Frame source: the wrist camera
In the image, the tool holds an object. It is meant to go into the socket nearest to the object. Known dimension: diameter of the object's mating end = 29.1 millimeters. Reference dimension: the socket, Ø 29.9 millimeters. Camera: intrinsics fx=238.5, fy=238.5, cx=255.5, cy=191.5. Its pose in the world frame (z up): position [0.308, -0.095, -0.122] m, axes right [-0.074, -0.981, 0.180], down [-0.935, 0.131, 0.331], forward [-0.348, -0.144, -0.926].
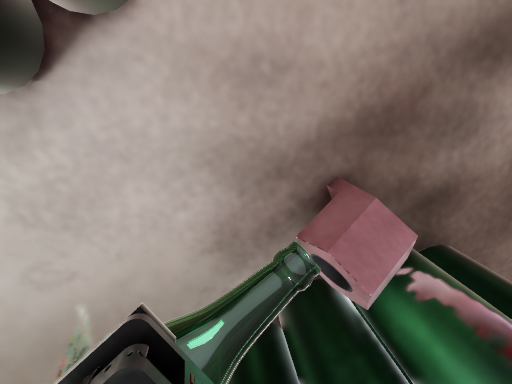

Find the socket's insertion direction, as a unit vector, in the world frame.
[0.46, -0.83, -0.33]
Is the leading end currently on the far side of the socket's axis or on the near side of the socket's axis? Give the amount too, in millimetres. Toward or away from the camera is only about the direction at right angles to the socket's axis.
Hard to tell from this view: probably between 12.0 mm to the near side and 1.0 mm to the near side. I'd look again from closer, or from another side.
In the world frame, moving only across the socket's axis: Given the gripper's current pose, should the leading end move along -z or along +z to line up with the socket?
+z
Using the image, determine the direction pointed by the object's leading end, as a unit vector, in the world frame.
[0.52, -0.84, -0.15]
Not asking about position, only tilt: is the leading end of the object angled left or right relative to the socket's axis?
right
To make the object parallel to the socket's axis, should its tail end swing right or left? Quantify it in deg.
right, 5.6°
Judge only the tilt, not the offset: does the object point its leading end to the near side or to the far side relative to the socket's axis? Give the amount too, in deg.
near side, 9.4°
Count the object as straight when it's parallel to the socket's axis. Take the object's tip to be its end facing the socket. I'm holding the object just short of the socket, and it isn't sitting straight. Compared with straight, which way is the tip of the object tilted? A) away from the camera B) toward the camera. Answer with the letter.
B
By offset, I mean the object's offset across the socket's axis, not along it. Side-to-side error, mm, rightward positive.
-17.3 mm
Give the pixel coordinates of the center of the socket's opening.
(330, 272)
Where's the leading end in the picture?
(307, 255)
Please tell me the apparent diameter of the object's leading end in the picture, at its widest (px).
42 px
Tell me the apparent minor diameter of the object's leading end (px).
3 px
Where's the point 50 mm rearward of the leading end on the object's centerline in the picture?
(250, 306)
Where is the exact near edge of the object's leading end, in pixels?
(307, 252)
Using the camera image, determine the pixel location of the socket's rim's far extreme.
(325, 275)
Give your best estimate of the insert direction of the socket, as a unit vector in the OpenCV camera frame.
[0.72, -0.65, 0.26]
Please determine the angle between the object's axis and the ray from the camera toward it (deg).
86.3°
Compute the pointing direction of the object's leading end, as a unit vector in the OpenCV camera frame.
[0.76, -0.65, 0.07]
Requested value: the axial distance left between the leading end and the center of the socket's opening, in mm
2.6 mm
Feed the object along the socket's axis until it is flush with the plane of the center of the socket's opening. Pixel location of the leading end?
(310, 252)
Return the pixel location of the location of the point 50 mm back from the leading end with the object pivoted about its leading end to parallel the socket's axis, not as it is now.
(253, 313)
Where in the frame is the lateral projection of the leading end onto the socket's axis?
(327, 275)
